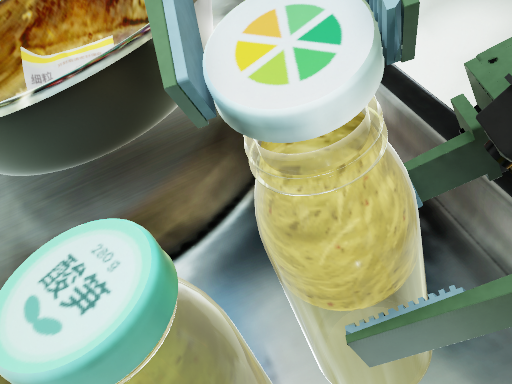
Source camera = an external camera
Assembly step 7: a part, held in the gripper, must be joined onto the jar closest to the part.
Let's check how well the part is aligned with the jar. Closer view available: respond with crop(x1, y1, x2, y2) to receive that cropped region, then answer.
crop(150, 0, 410, 260)
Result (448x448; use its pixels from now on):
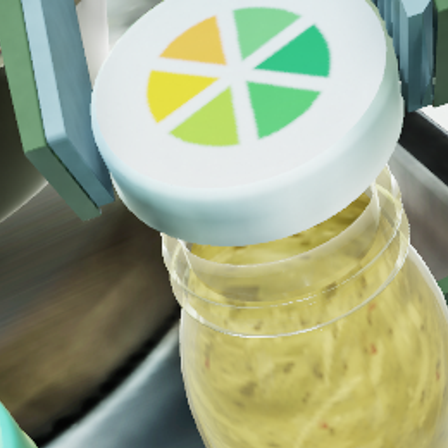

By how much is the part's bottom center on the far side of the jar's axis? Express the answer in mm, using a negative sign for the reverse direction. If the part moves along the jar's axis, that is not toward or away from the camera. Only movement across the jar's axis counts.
-0.9

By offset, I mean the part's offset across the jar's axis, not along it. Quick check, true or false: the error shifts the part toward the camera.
True

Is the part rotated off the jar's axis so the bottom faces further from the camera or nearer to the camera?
Further

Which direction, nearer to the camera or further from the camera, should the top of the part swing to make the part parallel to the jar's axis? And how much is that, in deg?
16° further
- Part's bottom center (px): [249, 125]
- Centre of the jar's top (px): [269, 194]
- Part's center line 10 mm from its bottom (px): [238, 83]

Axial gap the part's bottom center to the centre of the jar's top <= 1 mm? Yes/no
No
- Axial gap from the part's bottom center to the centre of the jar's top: 15.7 mm
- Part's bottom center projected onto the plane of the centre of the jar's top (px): [270, 196]
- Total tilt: 16°
